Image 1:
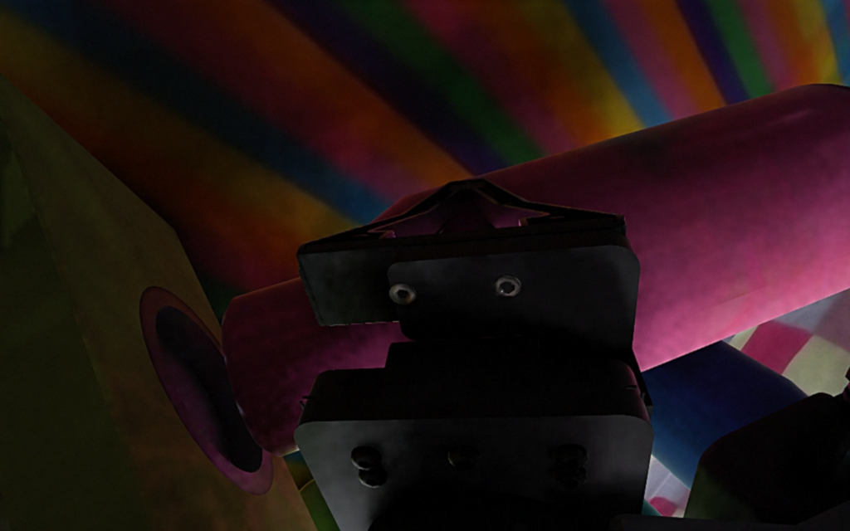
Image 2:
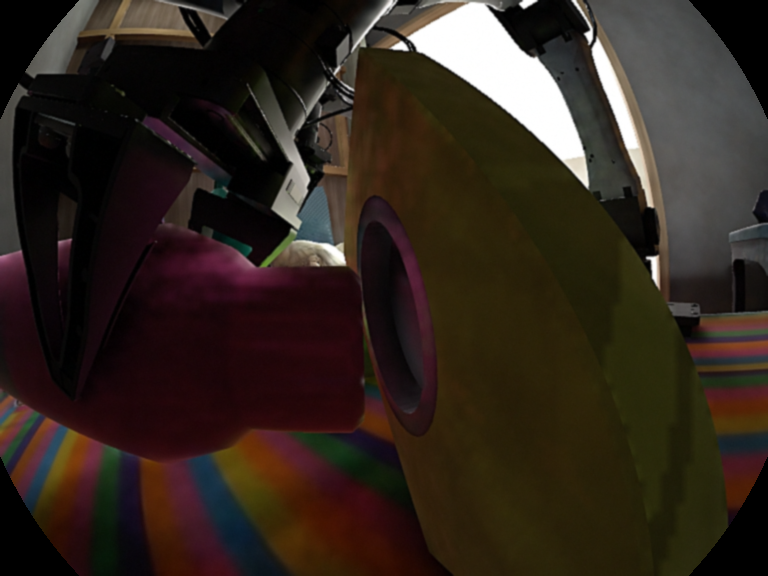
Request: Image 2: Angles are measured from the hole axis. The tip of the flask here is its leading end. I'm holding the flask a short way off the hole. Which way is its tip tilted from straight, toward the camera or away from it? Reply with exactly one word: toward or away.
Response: toward

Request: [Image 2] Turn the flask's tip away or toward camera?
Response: away

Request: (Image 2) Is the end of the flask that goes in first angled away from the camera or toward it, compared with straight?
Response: toward

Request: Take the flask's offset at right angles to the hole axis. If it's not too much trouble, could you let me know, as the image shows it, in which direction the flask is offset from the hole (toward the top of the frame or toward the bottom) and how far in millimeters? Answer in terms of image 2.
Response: Toward the bottom of the frame, 8.6 mm

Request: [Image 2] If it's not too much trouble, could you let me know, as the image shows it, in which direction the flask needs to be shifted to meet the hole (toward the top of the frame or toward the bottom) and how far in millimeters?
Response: Toward the top of the frame, 8.6 mm

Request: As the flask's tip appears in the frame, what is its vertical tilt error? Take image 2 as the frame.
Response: Tip tilted down

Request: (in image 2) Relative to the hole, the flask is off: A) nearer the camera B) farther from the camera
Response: B

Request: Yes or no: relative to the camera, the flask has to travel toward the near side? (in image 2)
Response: Yes
